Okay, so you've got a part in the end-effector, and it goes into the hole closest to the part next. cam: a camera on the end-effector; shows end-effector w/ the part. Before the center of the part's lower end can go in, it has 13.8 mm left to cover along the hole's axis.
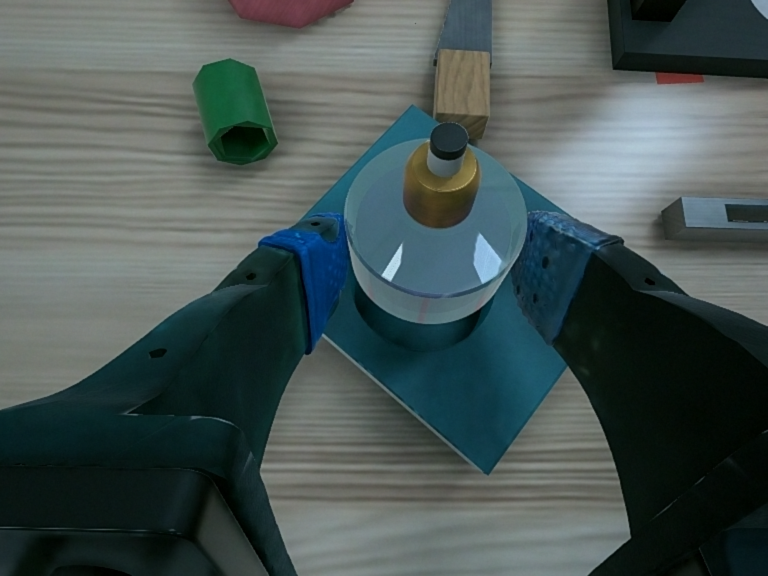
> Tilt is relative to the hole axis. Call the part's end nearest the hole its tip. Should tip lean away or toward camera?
away
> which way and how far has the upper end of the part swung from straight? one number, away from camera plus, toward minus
+5°
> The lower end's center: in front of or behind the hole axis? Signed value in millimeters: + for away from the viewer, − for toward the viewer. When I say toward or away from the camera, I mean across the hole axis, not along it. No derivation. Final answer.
4
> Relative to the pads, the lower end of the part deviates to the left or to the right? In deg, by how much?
0°
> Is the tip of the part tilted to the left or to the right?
The tip is tilted to the right.
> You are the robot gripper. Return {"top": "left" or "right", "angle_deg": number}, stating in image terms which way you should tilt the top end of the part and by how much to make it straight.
{"top": "right", "angle_deg": 2}
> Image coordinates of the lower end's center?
(428, 250)
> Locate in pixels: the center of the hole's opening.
(422, 277)
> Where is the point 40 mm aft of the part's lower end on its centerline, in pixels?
(444, 163)
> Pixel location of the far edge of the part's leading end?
(445, 187)
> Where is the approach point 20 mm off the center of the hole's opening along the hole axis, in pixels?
(428, 255)
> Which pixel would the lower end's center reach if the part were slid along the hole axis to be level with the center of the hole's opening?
(424, 266)
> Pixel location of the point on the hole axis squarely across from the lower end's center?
(426, 263)
